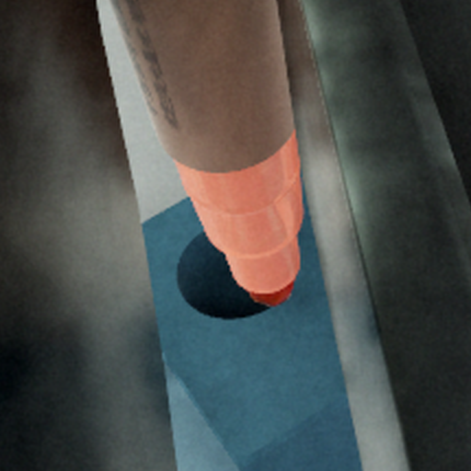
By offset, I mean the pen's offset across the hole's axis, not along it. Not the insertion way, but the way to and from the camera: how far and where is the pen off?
7 mm too close to the camera
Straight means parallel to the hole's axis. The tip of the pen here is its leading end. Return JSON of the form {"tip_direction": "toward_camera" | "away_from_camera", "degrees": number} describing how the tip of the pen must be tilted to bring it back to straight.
{"tip_direction": "toward_camera", "degrees": 5}
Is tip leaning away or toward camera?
away
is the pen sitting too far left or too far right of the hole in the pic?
too far right
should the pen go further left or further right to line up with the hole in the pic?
further left
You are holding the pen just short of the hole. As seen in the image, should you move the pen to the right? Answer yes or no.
No
